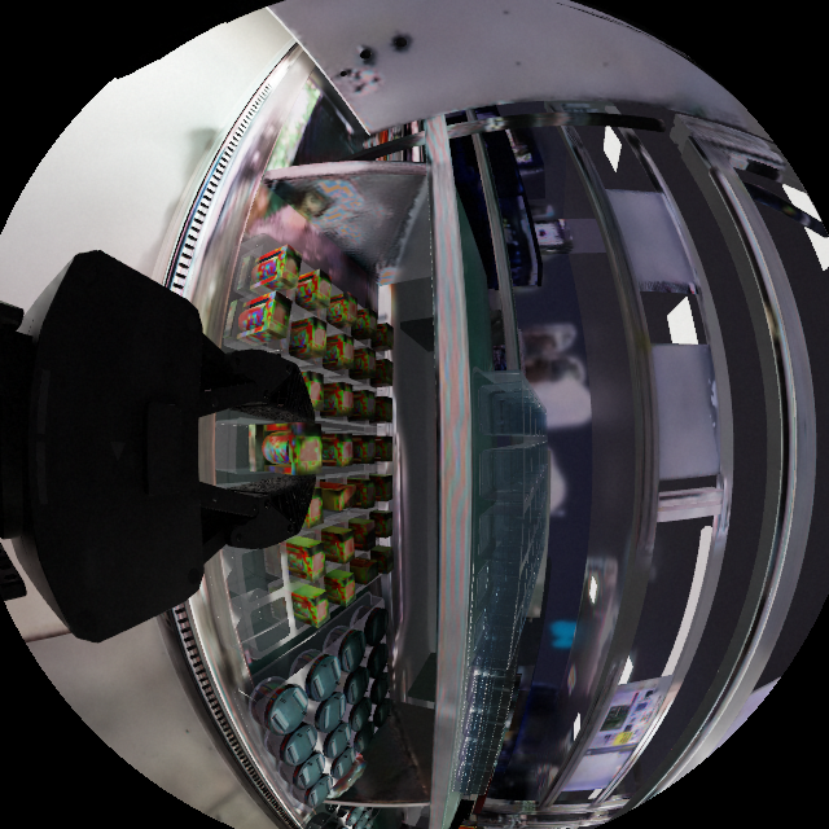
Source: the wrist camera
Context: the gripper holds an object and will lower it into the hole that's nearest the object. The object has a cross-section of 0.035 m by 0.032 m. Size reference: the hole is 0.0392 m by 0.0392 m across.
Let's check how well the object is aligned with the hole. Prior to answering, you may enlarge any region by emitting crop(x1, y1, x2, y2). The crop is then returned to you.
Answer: crop(190, 380, 340, 530)
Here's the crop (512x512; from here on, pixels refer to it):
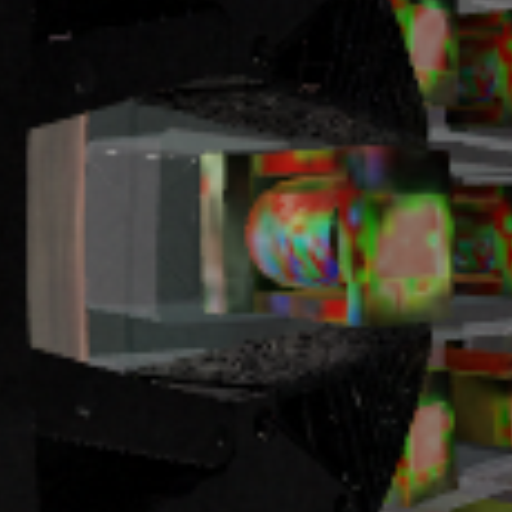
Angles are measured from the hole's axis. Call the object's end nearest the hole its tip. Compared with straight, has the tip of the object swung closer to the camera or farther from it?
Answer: farther
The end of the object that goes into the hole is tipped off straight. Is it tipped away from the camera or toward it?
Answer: away
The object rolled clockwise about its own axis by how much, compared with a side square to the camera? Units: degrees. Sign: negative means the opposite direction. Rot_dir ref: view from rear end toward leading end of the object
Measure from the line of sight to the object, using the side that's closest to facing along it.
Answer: -1.6
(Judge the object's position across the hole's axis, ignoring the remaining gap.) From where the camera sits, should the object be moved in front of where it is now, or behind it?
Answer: in front
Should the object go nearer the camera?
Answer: Yes
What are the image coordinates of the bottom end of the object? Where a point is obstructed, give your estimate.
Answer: [260, 232]
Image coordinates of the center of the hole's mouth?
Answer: [230, 229]
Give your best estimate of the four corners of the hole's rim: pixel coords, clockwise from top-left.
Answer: [161, 127], [297, 144], [295, 319], [158, 327]
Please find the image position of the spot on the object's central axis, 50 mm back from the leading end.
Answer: [402, 235]
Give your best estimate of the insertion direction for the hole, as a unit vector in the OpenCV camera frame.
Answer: [-0.94, 0.04, 0.35]
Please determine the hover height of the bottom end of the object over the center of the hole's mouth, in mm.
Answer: 5 mm
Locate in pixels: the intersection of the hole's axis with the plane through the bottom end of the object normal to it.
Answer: [244, 230]
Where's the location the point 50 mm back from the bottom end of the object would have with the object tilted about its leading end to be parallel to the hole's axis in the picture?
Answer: [438, 237]
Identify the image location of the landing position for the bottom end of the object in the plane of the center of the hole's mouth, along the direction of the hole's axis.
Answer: [246, 231]
